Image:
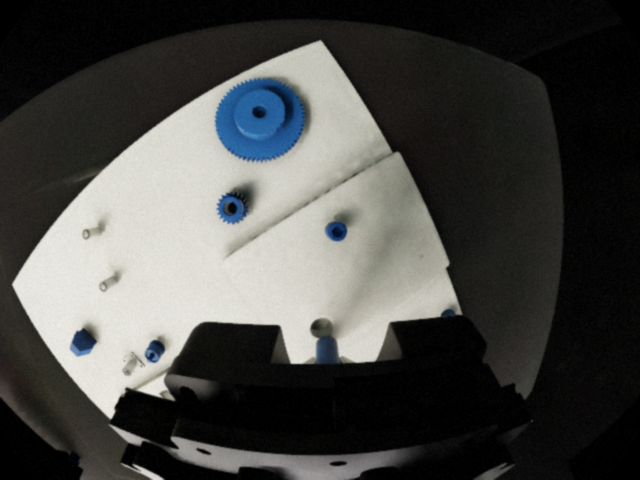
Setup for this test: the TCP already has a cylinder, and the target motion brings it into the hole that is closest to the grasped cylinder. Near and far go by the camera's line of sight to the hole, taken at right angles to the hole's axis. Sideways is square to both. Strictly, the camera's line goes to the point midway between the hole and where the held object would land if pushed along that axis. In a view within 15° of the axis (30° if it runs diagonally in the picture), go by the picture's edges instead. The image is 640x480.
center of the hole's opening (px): (321, 328)
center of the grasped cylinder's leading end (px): (326, 344)
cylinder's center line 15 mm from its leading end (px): (327, 355)
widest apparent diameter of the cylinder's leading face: 22 px
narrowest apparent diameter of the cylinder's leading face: 18 px
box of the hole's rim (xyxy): [310, 317, 332, 338]
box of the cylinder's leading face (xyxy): [315, 335, 337, 353]
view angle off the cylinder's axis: 31°
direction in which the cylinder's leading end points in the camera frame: [0.00, -0.14, 0.99]
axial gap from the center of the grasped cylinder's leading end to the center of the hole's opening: 8 mm
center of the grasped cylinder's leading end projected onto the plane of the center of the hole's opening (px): (324, 339)
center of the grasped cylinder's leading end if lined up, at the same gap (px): (324, 333)
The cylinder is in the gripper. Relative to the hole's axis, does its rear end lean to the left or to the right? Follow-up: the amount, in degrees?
left, 12°
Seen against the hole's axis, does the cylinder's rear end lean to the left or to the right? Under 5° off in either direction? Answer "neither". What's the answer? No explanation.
left
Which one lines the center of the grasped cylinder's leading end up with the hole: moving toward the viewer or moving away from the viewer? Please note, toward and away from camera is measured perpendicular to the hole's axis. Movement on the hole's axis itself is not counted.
toward
